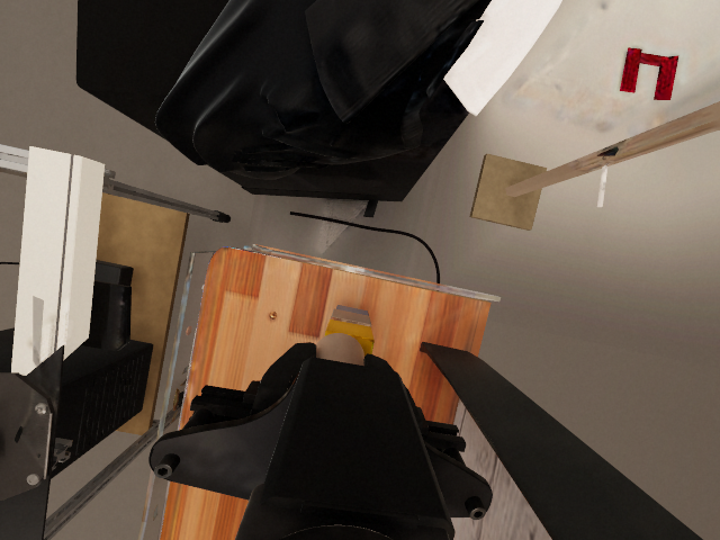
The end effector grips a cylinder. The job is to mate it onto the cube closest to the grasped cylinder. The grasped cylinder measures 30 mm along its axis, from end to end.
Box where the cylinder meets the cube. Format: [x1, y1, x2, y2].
[260, 300, 380, 420]
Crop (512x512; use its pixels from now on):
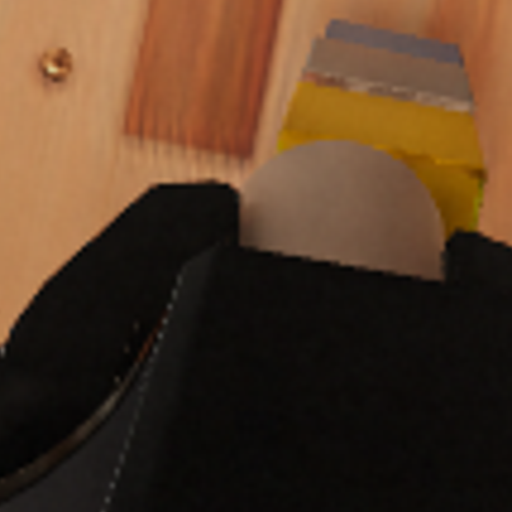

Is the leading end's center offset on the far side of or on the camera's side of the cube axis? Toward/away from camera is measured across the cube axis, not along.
camera's side

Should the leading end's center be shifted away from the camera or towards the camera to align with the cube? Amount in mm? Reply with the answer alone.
away, 3.3 mm
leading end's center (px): (334, 239)
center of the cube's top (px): (365, 250)
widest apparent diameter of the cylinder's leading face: 219 px
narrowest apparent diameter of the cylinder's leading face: 198 px
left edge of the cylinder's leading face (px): (224, 231)
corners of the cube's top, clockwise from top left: (278, 130), (491, 169), (451, 368), (240, 332)
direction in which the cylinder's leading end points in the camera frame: [-0.03, -0.22, 0.97]
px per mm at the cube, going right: 7.2
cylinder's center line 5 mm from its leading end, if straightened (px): (332, 254)
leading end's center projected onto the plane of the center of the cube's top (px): (335, 225)
